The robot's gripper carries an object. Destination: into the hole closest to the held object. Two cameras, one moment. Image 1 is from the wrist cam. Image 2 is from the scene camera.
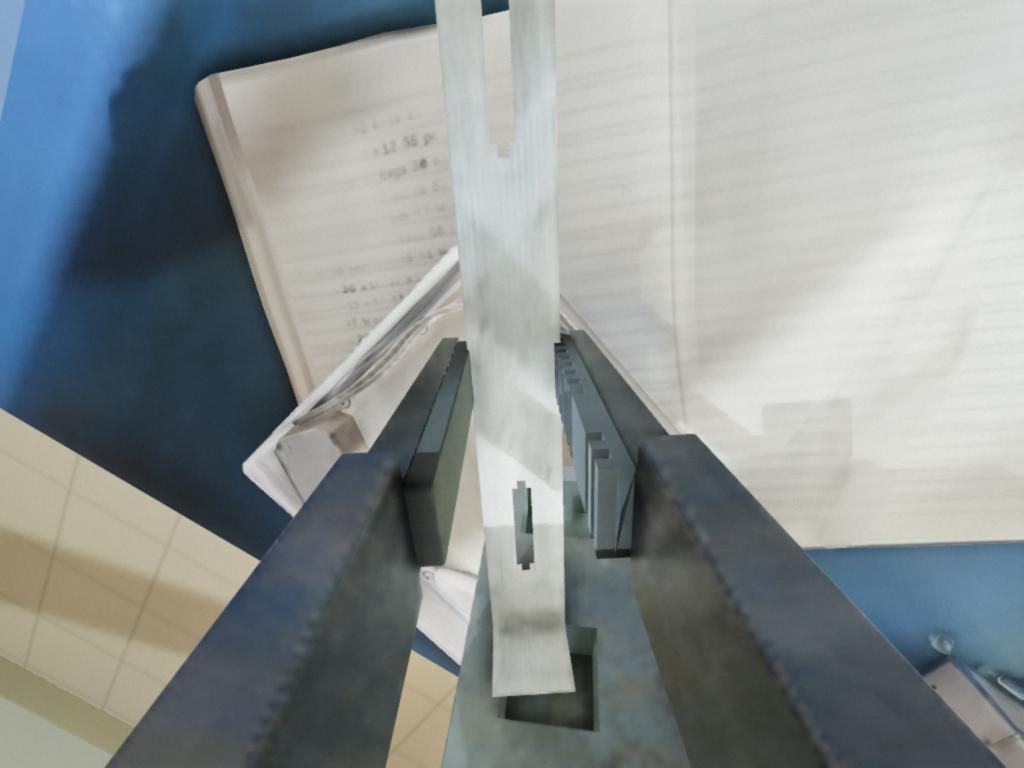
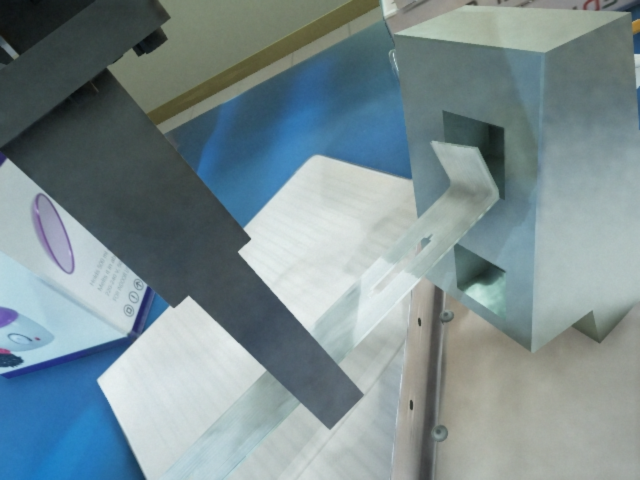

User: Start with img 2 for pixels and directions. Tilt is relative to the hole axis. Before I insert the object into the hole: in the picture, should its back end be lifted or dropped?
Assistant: Lifted
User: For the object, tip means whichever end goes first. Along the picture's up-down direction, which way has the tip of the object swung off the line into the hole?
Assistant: Upward
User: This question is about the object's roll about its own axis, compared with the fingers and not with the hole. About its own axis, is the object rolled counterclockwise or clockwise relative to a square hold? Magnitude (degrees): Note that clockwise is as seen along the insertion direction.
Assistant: Counterclockwise, 1 degree
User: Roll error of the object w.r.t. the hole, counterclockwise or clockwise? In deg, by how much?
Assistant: Counterclockwise, 9 degrees
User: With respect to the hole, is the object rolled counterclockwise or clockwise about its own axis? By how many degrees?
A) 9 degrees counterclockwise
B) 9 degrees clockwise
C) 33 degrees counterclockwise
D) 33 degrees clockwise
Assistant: A
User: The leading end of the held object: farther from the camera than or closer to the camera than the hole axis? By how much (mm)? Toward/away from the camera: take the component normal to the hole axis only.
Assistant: Closer, 4.1 mm
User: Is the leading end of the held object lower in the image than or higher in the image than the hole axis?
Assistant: Lower
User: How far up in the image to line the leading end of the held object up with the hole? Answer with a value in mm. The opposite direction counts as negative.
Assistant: 2.5
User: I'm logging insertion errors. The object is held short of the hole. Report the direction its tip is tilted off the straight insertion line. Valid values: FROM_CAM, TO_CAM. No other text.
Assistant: TO_CAM
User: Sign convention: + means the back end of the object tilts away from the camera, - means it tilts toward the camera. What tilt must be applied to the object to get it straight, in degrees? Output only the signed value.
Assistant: -8
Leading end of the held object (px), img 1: (531, 657)
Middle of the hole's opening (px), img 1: (550, 670)
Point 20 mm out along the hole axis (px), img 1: (550, 636)
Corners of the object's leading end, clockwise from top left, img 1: (493, 628), (564, 624), (575, 691), (492, 697)
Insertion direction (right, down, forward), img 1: [0.05, 0.79, 0.62]
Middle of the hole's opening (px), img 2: (472, 154)
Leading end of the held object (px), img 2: (465, 167)
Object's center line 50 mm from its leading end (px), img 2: (343, 289)
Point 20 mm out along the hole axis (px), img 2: (421, 181)
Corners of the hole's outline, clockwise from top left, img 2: (442, 110), (504, 127), (504, 200), (447, 175)
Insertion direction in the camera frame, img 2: [0.84, -0.45, 0.30]
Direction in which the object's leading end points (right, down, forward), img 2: [0.71, -0.69, 0.16]
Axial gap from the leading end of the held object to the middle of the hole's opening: 7.5 mm
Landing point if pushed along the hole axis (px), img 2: (484, 157)
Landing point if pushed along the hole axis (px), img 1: (531, 669)
